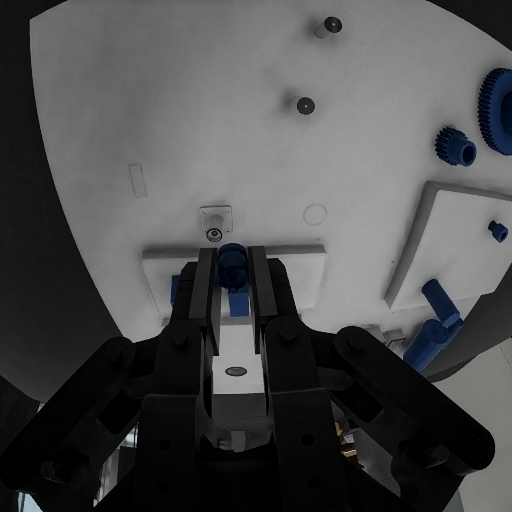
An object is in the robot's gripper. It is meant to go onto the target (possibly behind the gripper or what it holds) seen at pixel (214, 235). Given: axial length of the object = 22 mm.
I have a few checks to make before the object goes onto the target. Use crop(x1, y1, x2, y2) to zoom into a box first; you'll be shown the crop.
crop(180, 210, 280, 310)
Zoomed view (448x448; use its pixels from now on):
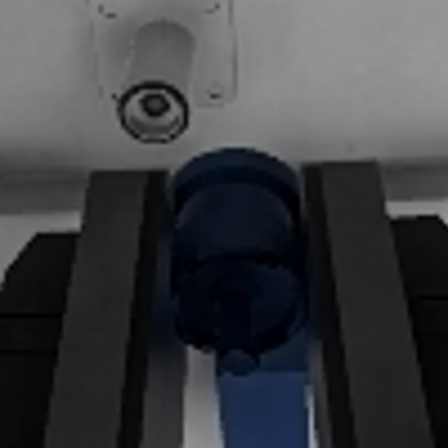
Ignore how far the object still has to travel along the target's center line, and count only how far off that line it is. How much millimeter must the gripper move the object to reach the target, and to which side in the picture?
9.4 mm to the left
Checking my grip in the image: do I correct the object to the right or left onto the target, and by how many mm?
Left, 9.4 mm
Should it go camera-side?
No.
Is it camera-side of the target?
Yes.
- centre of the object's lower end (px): (235, 205)
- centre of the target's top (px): (153, 115)
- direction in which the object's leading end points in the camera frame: [-0.07, -0.60, 0.80]
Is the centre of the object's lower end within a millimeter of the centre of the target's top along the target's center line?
no
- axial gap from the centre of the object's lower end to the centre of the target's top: 21.4 mm
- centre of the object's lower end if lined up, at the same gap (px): (138, 230)
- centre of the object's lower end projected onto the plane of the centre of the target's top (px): (238, 91)
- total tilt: 1°
